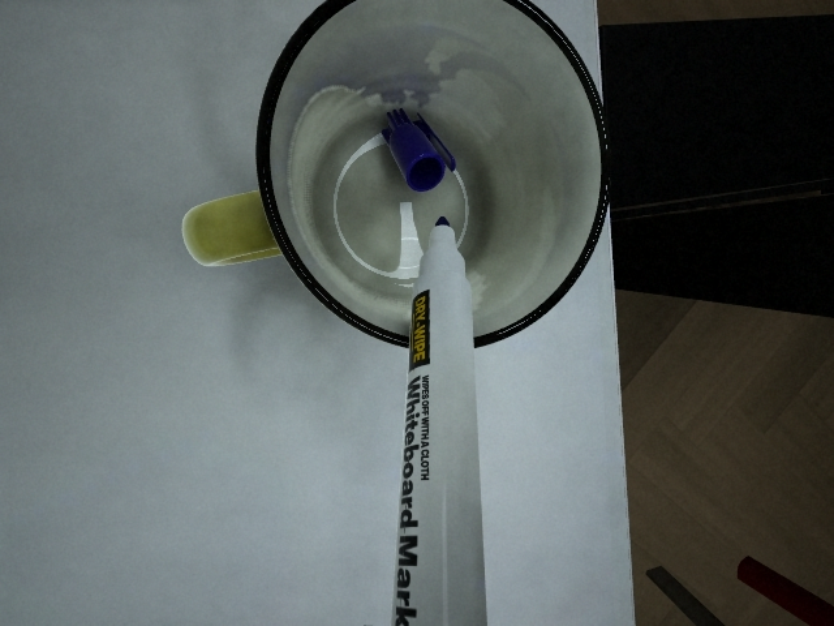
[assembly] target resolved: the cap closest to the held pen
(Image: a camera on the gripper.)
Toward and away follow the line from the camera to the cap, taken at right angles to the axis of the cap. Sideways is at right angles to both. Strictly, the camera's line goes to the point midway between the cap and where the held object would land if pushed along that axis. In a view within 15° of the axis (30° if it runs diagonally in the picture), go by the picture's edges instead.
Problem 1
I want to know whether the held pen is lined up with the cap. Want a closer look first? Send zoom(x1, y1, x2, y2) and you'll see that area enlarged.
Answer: zoom(300, 80, 560, 340)
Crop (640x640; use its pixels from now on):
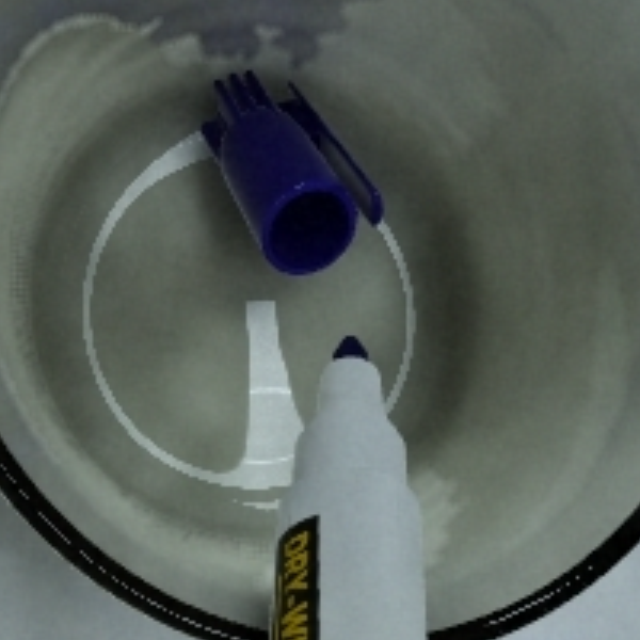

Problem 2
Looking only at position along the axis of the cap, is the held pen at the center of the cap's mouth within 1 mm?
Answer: No
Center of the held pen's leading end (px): [350, 339]

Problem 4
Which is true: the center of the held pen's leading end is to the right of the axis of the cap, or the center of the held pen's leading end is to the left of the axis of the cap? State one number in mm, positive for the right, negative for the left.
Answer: -2.9
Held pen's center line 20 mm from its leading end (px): [349, 456]
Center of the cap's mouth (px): [310, 231]
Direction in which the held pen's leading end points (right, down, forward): [0.05, -0.81, 0.59]
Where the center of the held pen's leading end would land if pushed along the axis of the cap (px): [265, 194]

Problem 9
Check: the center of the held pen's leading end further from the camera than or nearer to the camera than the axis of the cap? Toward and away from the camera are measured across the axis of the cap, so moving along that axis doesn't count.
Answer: Nearer
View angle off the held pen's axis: 39°
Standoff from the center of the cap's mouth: 34.6 mm
